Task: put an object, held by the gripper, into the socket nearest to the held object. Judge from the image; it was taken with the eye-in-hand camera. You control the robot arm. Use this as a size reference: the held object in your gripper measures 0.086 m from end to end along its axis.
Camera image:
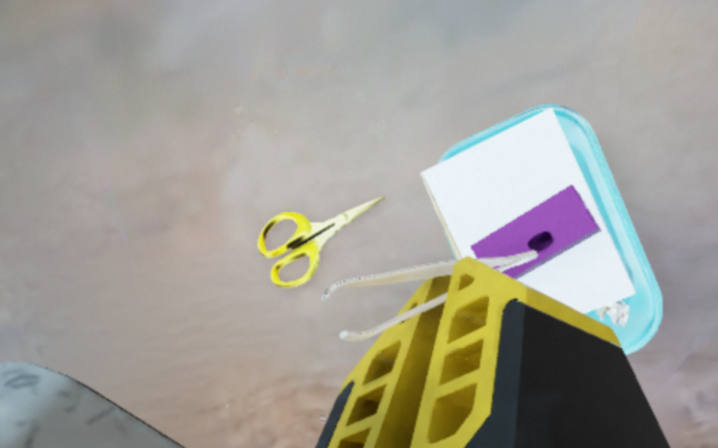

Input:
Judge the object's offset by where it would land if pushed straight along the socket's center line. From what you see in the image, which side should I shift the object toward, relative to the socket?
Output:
The left
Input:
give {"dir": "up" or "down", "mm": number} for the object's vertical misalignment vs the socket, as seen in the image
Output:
{"dir": "down", "mm": 4.6}
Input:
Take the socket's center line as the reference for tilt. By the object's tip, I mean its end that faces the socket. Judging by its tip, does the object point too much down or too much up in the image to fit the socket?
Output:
up
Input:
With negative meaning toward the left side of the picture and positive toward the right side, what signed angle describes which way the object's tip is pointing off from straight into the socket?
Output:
+18°
